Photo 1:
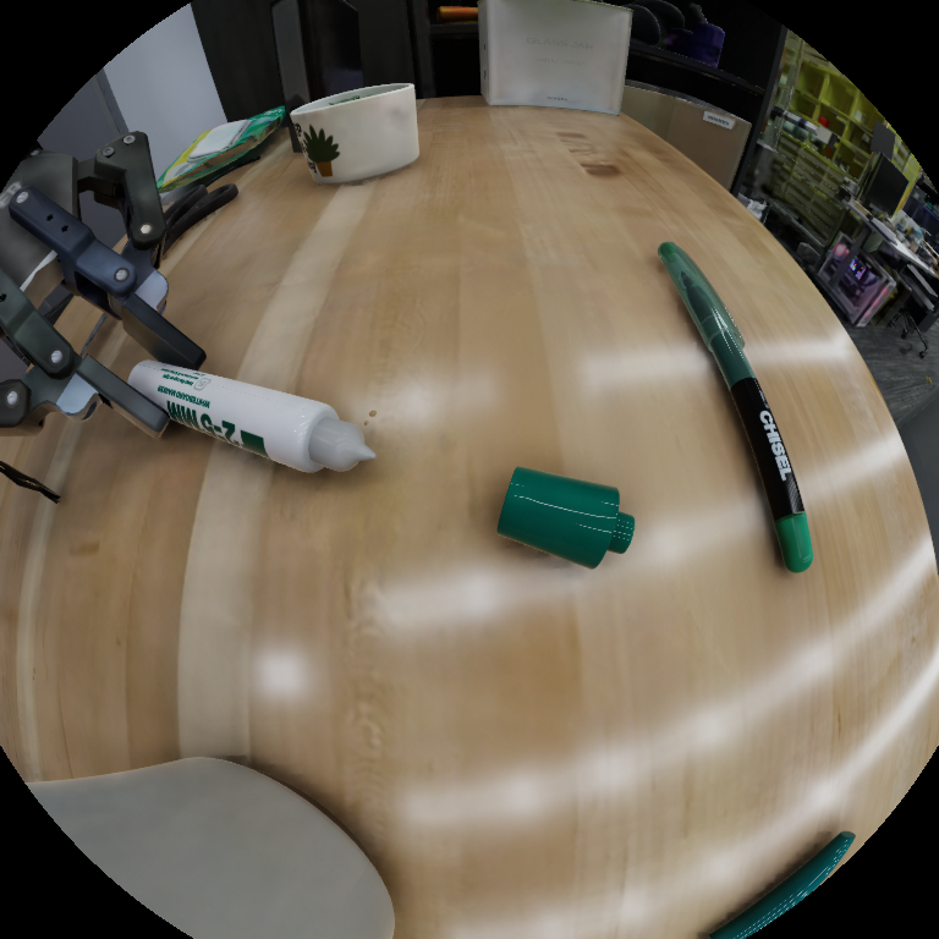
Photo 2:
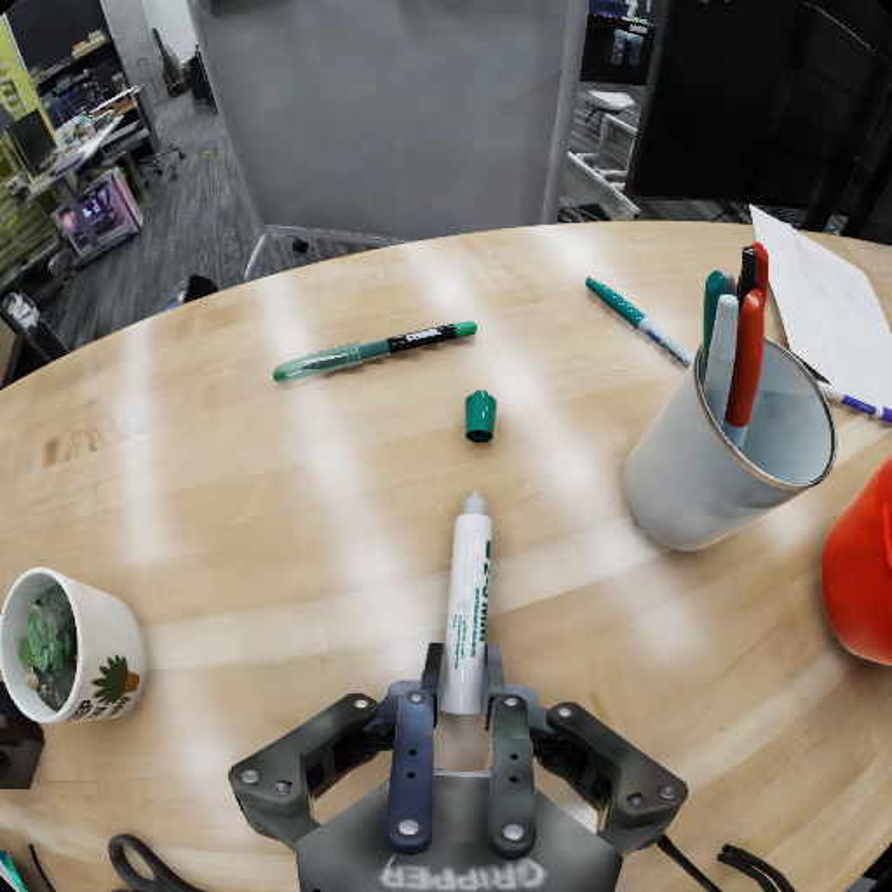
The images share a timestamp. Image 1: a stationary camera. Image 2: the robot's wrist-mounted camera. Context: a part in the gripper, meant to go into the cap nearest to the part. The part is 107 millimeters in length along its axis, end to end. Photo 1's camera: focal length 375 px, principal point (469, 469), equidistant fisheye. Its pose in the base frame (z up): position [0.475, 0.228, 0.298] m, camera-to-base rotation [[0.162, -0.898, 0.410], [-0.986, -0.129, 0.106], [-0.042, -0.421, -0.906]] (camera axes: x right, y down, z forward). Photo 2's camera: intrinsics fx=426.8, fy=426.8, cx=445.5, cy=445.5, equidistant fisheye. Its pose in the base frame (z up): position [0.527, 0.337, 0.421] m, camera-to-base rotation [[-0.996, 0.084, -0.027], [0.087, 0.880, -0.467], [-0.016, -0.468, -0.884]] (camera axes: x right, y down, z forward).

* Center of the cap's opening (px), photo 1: (506, 499)
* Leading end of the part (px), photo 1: (375, 456)
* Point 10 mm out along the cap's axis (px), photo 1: (462, 486)
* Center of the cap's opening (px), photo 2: (479, 436)
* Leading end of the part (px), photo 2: (475, 489)
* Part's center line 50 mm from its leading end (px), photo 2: (469, 589)
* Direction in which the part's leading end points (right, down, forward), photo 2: [0.08, -0.88, 0.47]
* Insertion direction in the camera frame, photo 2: [0.08, -0.88, 0.46]
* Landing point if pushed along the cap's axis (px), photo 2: (478, 435)
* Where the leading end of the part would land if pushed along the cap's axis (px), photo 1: (507, 496)
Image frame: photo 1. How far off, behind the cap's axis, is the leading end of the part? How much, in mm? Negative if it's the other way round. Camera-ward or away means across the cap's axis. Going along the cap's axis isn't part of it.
-0.8
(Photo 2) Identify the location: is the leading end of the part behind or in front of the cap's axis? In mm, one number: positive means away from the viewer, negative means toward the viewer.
-1.0
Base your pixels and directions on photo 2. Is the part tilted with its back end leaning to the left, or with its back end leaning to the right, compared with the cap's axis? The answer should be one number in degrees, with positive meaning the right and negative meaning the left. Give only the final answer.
0
